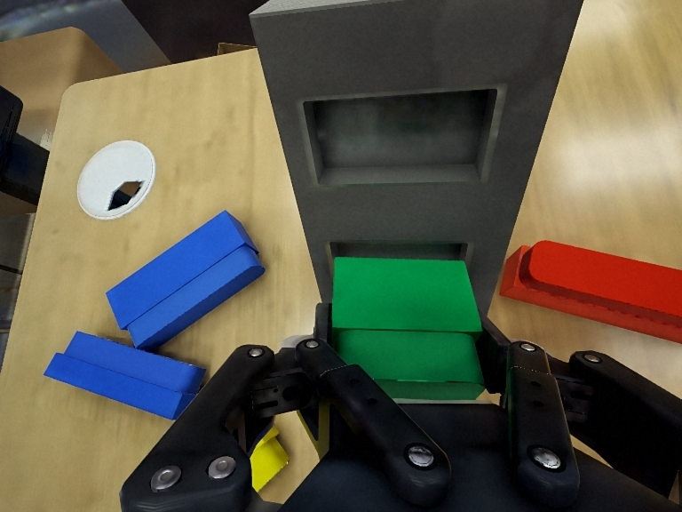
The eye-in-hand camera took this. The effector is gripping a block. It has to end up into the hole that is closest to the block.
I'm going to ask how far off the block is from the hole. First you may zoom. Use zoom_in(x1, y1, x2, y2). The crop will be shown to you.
zoom_in(220, 170, 520, 470)
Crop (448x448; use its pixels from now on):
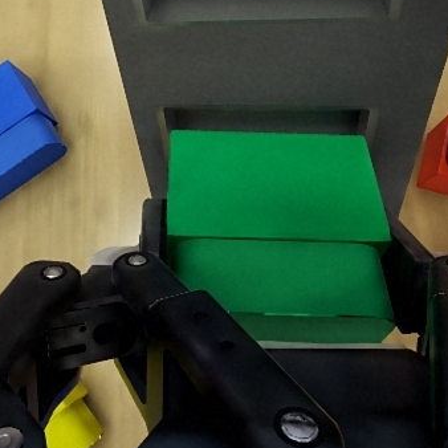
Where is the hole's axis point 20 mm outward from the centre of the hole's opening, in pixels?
[261, 190]
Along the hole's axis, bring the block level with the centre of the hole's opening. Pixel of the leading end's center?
[261, 146]
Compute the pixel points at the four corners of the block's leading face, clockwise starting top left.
[170, 129], [365, 135], [340, 188], [169, 183]
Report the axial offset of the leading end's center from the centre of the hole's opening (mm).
7 mm
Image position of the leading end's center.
[261, 161]
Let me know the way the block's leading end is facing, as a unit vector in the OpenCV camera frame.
[0.02, -0.76, 0.64]
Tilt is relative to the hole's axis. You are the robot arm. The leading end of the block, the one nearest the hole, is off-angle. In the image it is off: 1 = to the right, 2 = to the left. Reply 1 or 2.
2
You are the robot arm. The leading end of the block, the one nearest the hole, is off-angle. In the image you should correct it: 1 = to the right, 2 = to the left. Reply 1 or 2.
1
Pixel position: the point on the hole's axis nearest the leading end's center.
[262, 160]
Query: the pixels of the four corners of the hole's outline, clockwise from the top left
[162, 107], [370, 109], [356, 180], [175, 174]
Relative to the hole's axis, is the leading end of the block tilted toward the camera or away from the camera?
Toward
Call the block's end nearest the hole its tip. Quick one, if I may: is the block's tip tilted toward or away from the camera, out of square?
Toward
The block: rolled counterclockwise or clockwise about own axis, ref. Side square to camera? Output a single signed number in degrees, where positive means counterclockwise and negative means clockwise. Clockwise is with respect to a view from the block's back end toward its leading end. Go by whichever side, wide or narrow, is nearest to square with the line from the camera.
-11
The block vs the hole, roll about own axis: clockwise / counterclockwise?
Clockwise
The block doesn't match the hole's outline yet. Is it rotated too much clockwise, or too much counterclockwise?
It's rotated too much clockwise.
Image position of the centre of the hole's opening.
[262, 145]
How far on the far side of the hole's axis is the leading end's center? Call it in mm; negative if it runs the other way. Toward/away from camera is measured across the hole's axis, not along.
0
